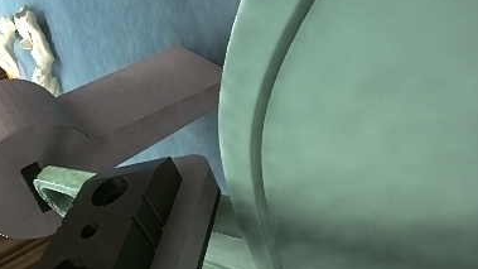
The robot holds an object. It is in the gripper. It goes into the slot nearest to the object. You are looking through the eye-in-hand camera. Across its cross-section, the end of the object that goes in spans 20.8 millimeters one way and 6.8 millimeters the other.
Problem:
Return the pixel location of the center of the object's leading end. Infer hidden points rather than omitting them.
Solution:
(47, 190)
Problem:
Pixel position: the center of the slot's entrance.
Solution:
(42, 188)
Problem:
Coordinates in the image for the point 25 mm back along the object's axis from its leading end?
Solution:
(89, 203)
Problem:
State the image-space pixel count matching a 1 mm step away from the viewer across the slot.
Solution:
2.2
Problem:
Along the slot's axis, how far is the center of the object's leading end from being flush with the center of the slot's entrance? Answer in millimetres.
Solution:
3.7 mm
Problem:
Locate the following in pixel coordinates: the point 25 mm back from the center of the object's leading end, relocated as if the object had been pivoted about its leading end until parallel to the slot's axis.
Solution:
(75, 238)
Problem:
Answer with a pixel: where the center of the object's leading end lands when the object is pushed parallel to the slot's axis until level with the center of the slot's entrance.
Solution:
(44, 184)
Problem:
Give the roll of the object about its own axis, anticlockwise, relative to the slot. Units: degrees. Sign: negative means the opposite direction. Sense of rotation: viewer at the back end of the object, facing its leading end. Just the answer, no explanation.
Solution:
9
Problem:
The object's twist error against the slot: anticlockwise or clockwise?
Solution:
The twist error is anticlockwise.
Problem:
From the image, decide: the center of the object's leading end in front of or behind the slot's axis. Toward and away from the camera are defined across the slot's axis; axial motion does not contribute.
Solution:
in front
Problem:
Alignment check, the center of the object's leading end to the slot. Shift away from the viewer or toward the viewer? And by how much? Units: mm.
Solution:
0.9 mm away
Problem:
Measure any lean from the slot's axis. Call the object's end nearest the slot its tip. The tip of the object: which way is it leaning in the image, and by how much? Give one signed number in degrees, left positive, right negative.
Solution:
20°
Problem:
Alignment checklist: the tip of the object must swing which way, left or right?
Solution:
right
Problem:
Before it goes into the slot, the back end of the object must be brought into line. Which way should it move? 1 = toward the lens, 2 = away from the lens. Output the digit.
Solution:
2
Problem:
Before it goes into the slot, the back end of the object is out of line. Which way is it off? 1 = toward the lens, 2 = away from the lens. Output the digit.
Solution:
1
